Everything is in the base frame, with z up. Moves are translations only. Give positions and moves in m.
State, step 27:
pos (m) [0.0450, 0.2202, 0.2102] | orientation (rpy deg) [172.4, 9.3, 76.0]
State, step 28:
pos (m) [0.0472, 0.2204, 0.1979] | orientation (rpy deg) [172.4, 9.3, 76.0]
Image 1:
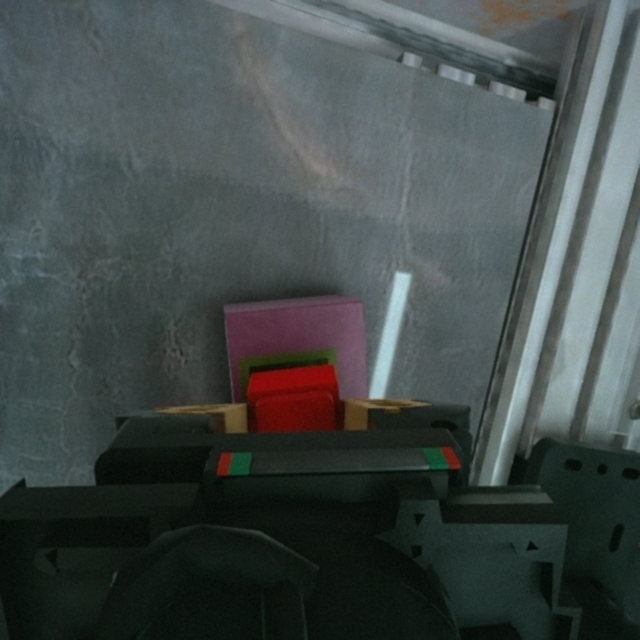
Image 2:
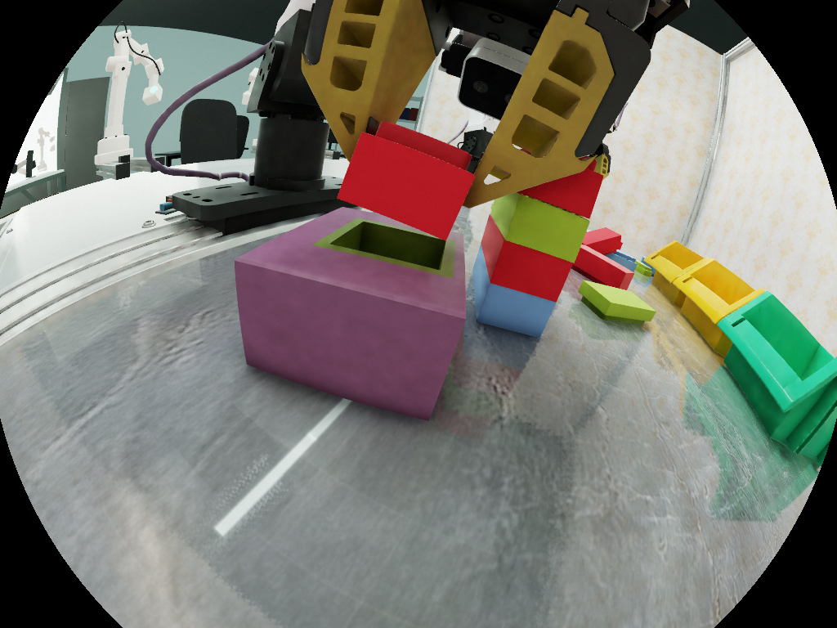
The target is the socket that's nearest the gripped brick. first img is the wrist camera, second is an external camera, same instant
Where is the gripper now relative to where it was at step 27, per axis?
[0.0022, 0.0002, -0.0123]
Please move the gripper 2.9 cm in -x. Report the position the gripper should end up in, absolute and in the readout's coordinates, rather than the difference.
[0.0182, 0.2204, 0.1979]
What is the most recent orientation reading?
[172.4, 9.3, 76.0]
